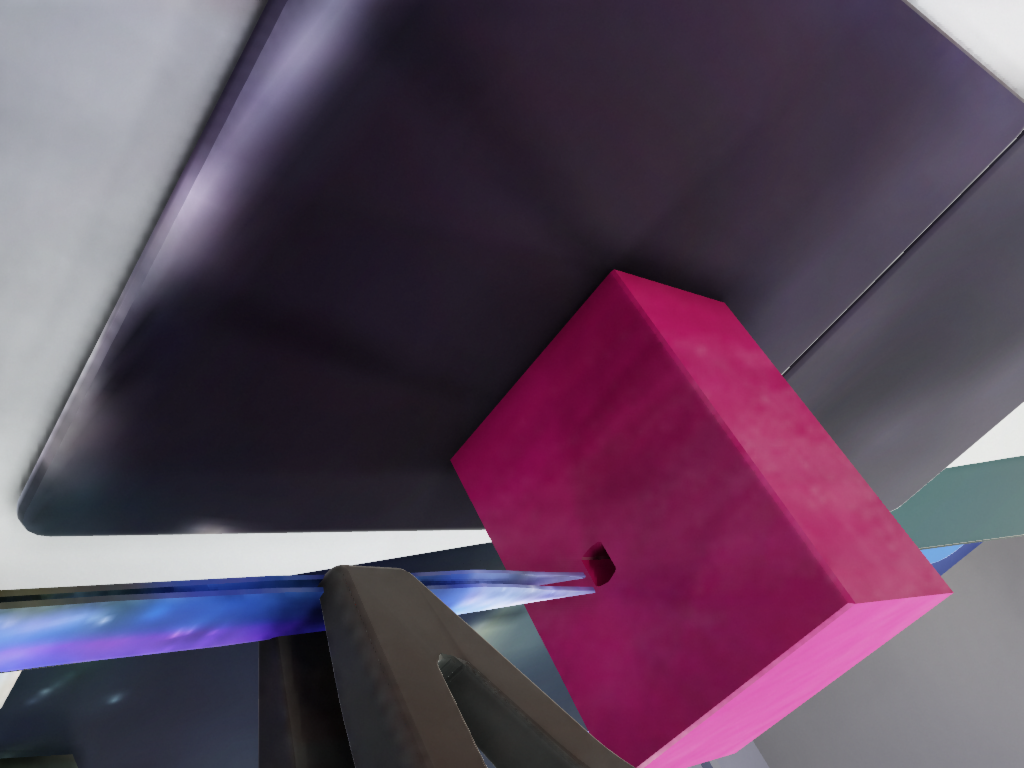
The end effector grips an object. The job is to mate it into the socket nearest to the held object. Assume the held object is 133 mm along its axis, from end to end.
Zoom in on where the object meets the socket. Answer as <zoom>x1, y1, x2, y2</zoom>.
<zoom>470, 500, 670, 700</zoom>
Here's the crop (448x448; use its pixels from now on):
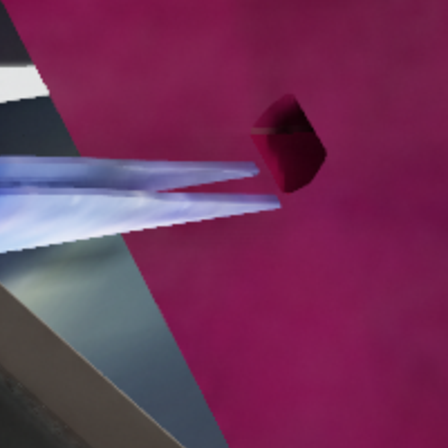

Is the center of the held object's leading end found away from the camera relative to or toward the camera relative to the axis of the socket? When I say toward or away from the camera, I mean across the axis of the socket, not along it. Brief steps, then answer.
Leading end at (264, 185), socket at (288, 145)
Gap along the axis ≈ 2.4 mm
Pushed straight in, it lands at (282, 184)
Its miss has a component of 8.6 px away from the camera
Scale that way ≈ 9.08 px/mm
Offset = 8.6 / 9.08 = 0.9 mm
So: away

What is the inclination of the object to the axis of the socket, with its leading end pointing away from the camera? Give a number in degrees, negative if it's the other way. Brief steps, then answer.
Leading end at (264, 185)
30 mm back along its center line: (104, 199)
If it were straight, that would be at (6, 199)
The difference has a component of 84.8 px toward the camera
At about 9.54 px/mm, that's 84.8 / 9.54 = 8.9 mm
Its back end leans asin(8.9 / 30) = 17° that way, so its leading end points away from the camera
So: 17
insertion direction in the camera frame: [0.70, 0.11, 0.71]
